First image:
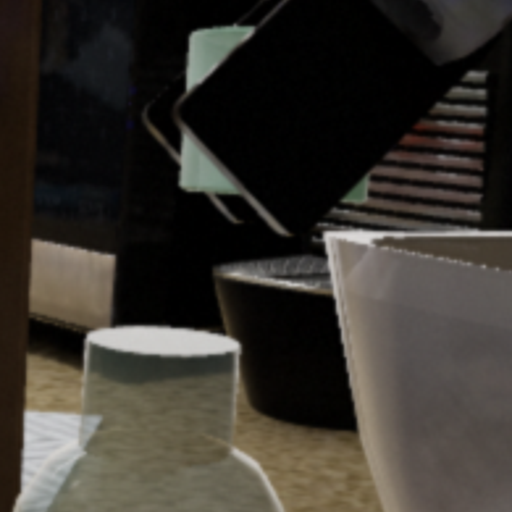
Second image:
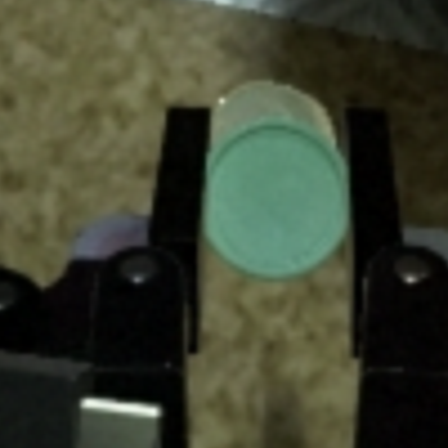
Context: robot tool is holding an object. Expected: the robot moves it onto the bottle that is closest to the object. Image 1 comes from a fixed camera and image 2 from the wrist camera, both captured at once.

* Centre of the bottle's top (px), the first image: [163, 340]
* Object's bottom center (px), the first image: [273, 196]
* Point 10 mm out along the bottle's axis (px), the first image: [168, 259]
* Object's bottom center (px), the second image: [273, 207]
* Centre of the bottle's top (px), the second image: [252, 143]
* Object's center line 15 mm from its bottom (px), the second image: [274, 199]
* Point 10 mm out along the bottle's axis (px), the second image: [247, 135]
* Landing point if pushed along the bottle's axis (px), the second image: [279, 218]
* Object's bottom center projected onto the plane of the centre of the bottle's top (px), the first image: [263, 335]

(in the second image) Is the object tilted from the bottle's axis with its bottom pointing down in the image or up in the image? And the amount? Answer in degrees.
1° up

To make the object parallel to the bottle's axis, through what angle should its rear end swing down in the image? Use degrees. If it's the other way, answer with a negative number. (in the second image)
-1

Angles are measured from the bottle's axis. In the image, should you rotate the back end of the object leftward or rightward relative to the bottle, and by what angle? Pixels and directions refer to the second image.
Leftward, 4°

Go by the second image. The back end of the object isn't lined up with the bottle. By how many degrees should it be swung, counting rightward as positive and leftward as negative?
-4°

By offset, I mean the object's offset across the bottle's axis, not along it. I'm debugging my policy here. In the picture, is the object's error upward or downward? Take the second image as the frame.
Downward

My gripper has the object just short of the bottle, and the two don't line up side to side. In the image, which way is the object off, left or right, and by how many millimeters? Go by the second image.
Right, 5.2 mm

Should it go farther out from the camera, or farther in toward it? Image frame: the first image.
Farther in toward the camera, 7.9 mm.

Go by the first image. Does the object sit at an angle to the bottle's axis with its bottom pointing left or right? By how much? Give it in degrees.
0°
